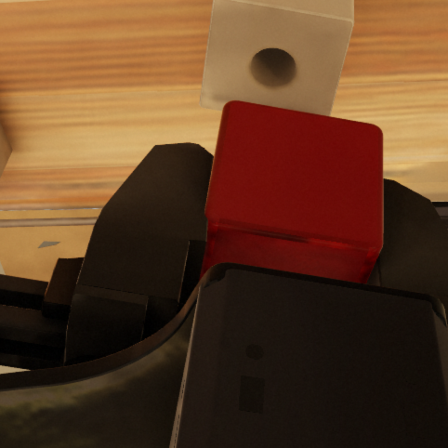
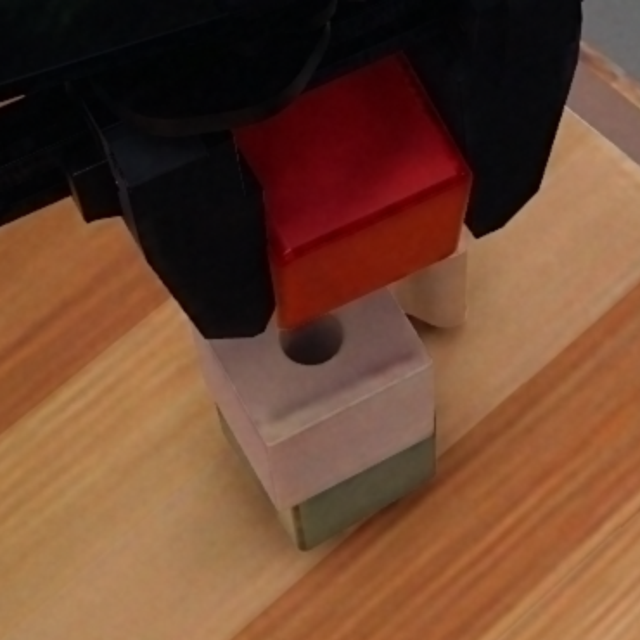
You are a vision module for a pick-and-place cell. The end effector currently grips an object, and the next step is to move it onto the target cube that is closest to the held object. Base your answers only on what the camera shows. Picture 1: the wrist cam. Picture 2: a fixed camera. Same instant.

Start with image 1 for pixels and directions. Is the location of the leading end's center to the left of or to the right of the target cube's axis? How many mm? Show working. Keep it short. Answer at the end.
Leading end at x=290, y=163, target cube at x=273, y=66
Gap along the axis ≈ 33.6 mm
Pushed straight on, it lands at x=296, y=68
Its miss has a component of 23.4 px to the right
Scale that way ≈ 4.54 px/mm
Offset = 23.4 / 4.54 = 5.2 mm
Answer: 5.2 mm right

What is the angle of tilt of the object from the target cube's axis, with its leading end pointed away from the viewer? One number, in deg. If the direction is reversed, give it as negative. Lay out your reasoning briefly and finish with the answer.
Leading end at x=290, y=163
20 mm back along its center line: x=282, y=246
If it were straight, that would be at x=285, y=235
The difference has a component of 12.6 px away from the viewer
At about 4.11 px/mm, that's 12.6 / 4.11 = 3.1 mm
Its back end leans asin(3.1 / 20) = 9° that way, so its leading end points toward the viewer
Answer: -9

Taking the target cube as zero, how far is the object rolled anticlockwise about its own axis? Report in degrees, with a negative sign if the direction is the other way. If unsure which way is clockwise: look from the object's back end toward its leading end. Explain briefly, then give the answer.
Across its leading end, its midline runs from x=215, y=150 to x=363, y=176
Matched to the target cube, that would run from x=215, y=152 to x=363, y=175
So it's rolled about 1° clockwise
Answer: -1

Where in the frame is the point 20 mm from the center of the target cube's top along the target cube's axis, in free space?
x=267, y=120

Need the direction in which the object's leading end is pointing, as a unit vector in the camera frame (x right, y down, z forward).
[0.07, -0.75, 0.66]

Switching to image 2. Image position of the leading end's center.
x=323, y=208

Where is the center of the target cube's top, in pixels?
x=308, y=331

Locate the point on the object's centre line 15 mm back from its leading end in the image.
x=325, y=166

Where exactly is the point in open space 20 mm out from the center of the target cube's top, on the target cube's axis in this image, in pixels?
x=300, y=271

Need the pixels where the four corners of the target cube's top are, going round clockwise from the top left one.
x=181, y=301, x=349, y=220, x=437, y=361, x=265, y=448

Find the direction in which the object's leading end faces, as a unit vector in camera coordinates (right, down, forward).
[-0.08, 0.30, 0.95]

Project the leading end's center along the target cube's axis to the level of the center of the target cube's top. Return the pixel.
x=335, y=314

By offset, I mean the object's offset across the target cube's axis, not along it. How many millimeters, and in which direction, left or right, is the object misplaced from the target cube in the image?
4.6 mm, right

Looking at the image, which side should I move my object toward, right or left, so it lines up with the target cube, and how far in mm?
Left, 4.6 mm
